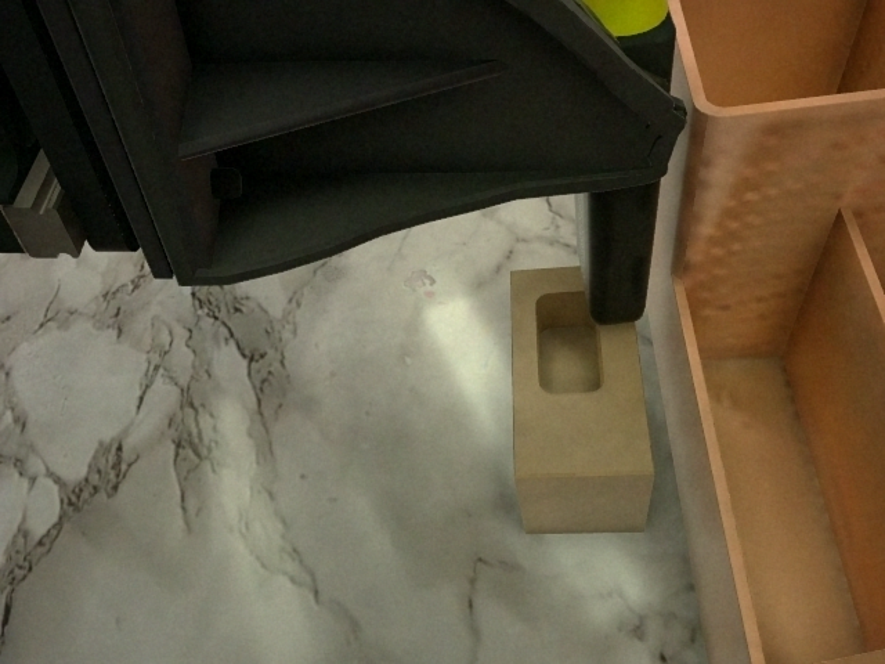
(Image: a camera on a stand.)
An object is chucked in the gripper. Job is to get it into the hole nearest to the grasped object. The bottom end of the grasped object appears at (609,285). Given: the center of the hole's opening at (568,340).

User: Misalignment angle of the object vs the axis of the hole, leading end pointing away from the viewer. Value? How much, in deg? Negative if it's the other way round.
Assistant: -1
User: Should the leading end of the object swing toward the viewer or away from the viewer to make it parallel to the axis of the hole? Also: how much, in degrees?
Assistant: 1° away
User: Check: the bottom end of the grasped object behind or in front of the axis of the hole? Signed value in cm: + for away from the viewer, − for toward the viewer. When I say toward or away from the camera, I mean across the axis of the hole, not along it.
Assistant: +1.5
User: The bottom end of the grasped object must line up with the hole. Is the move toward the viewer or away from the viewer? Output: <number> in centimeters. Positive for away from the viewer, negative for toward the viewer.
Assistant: -1.5
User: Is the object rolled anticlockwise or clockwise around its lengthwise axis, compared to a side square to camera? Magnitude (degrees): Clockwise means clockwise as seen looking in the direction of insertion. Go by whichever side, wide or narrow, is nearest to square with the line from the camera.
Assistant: 11° anticlockwise
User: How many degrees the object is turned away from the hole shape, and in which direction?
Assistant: 5° counterclockwise
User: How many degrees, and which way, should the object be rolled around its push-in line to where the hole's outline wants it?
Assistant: 5° clockwise.
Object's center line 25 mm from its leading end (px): (611,211)
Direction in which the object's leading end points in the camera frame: [0.16, 0.56, 0.81]
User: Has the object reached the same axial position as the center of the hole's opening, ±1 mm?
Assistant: Yes
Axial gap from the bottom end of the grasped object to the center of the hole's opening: 0.1 cm
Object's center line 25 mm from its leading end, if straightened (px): (612,212)
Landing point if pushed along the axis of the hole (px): (609,286)
